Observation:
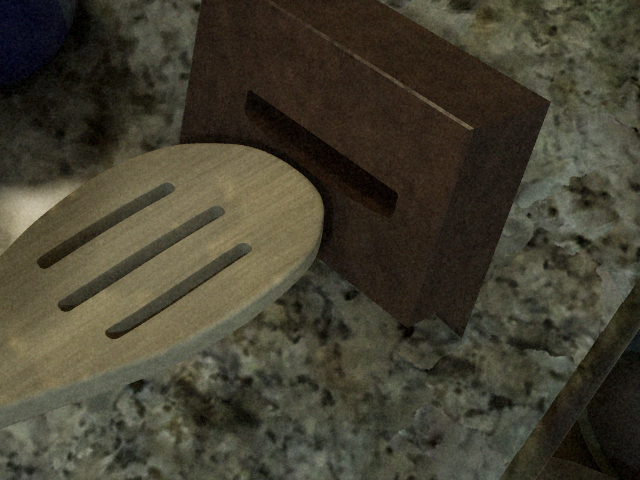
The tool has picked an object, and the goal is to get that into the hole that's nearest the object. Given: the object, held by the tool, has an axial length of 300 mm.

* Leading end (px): (294, 174)
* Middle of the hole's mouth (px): (315, 156)
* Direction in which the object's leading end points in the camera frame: [0.71, -0.46, 0.53]
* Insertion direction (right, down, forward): [0.70, -0.28, 0.66]
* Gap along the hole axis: 5 mm
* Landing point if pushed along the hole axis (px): (308, 169)
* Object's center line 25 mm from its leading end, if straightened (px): (220, 199)

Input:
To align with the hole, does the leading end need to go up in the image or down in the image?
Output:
Up

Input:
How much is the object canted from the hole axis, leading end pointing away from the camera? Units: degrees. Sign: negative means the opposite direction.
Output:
-8.1

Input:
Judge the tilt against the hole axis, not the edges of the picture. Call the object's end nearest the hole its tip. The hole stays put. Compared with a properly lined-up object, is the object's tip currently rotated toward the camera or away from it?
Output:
The tip is rotated 8.1° toward the camera.

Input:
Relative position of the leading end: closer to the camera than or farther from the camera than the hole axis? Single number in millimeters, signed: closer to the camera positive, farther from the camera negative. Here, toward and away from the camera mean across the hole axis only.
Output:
-4

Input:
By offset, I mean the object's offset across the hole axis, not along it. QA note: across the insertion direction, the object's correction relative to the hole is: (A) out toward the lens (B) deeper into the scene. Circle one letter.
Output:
A

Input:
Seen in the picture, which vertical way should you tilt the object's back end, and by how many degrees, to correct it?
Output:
Up, 10.2°

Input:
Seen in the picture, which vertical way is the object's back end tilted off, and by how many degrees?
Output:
Down, 10.2°
